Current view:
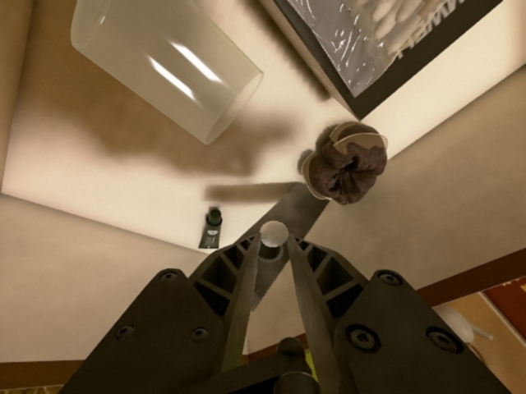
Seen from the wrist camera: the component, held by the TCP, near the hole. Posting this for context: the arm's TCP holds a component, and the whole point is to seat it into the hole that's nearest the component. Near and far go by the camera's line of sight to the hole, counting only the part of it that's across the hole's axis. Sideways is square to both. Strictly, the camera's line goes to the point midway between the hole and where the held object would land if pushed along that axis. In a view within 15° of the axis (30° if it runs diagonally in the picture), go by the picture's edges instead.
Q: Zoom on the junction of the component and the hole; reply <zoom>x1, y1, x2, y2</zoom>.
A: <zoom>210, 170, 310, 270</zoom>
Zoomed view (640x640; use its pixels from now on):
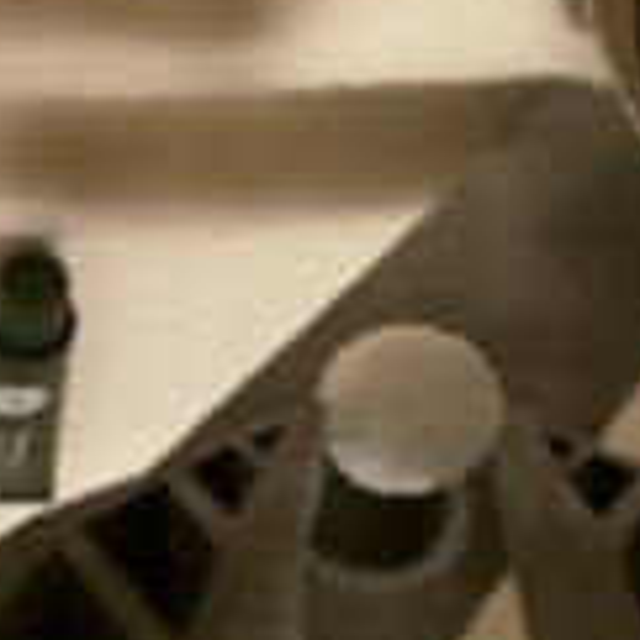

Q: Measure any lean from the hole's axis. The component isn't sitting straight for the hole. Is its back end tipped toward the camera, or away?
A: Toward

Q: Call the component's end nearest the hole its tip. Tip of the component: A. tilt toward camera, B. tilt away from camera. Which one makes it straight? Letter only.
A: A

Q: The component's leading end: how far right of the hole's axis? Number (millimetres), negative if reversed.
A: -0.4

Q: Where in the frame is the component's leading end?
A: (396, 409)

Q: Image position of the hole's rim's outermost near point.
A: (325, 560)

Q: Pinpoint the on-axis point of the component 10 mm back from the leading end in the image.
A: (422, 406)

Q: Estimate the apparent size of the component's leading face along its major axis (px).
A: 168

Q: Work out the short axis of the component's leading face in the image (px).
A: 160

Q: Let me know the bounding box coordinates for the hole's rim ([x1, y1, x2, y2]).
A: [271, 413, 449, 572]

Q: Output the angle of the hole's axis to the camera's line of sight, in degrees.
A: 37.5

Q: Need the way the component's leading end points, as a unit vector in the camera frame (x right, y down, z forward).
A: [-0.18, 0.20, 0.96]

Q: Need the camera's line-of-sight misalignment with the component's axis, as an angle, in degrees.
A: 13.1

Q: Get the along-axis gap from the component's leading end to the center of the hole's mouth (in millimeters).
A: 12.6

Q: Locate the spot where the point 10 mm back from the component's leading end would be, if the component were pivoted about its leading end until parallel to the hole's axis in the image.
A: (430, 343)

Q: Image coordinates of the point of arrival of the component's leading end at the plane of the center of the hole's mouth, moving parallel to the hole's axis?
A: (359, 484)
